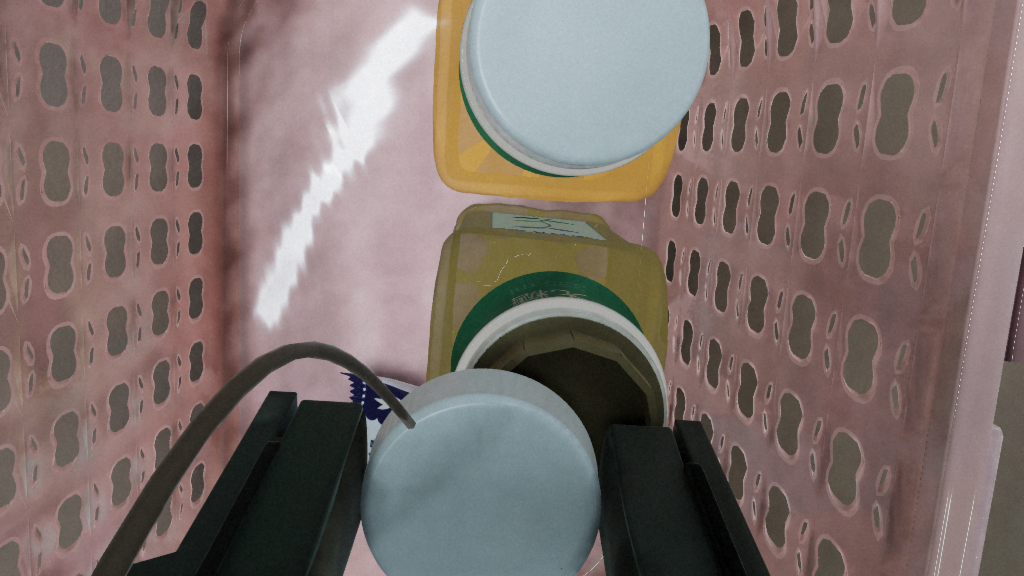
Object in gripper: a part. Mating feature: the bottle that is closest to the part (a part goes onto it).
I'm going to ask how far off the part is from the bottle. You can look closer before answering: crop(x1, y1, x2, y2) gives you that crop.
crop(250, 6, 820, 576)
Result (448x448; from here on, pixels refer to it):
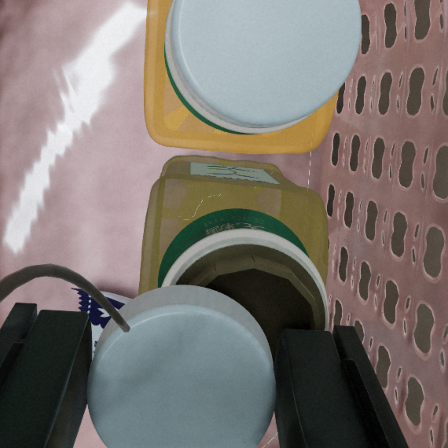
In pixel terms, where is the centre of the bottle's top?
(249, 335)
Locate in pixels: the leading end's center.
(183, 370)
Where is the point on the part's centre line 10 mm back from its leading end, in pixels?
(181, 391)
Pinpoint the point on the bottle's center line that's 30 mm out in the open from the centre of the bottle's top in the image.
(264, 397)
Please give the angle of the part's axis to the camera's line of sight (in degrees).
25
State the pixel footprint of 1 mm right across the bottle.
4.5
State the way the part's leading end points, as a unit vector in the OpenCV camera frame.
[-0.01, -0.19, 0.98]
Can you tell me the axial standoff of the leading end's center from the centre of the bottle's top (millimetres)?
3
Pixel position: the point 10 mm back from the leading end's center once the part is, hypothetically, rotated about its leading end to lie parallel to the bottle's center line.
(182, 390)
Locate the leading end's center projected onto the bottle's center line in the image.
(250, 341)
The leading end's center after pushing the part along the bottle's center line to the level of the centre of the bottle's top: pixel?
(183, 364)
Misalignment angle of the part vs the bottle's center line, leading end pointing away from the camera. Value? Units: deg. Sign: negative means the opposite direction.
-1
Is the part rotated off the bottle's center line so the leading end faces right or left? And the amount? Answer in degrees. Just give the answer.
1° right
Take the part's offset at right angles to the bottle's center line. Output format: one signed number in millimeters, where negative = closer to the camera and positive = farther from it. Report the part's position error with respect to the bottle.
5
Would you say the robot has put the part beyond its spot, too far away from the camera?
Yes
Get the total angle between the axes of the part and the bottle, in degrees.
1
